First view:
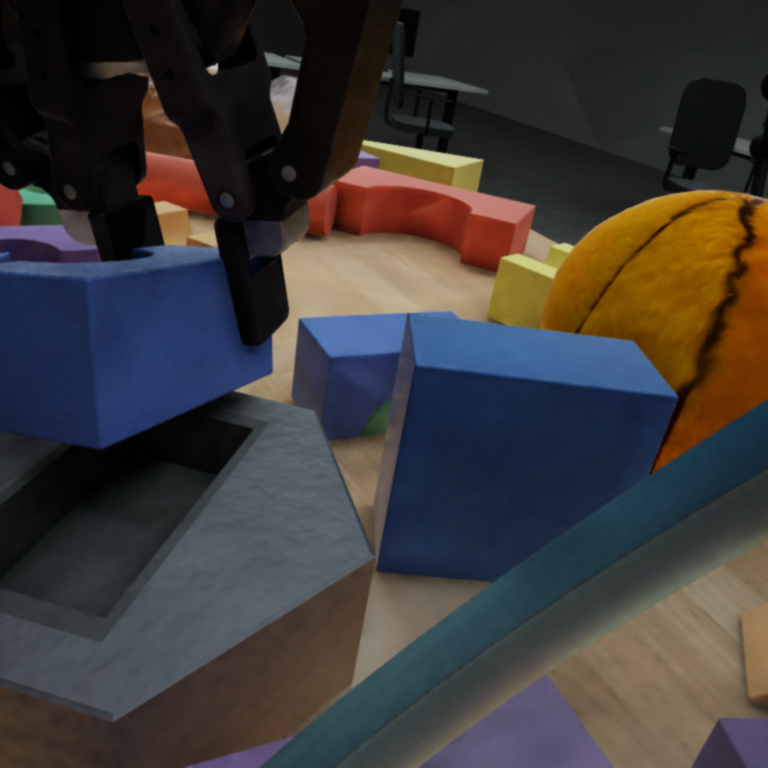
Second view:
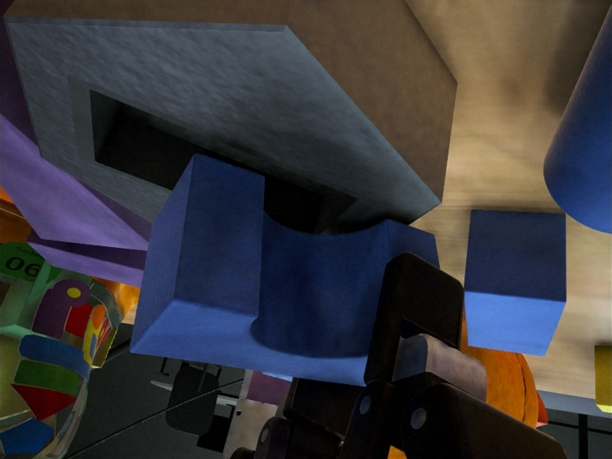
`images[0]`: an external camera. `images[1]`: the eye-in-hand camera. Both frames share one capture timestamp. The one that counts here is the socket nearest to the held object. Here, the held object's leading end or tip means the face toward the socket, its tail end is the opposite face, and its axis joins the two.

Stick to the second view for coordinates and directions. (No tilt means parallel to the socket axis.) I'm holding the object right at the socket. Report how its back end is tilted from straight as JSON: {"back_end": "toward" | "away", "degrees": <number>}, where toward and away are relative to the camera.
{"back_end": "toward", "degrees": 8}
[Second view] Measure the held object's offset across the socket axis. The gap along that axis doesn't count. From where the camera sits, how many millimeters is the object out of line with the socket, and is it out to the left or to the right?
26.1 mm, to the right
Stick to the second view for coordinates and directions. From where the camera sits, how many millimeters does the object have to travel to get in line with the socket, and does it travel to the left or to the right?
26.1 mm, to the left
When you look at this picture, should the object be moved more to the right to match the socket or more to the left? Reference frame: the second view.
left
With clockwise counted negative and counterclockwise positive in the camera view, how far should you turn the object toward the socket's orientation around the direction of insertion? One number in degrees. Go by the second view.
+9°
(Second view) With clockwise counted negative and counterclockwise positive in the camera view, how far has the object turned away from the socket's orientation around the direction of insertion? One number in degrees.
-9°
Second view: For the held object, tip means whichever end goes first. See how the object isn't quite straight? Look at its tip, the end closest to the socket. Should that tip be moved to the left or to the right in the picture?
Right
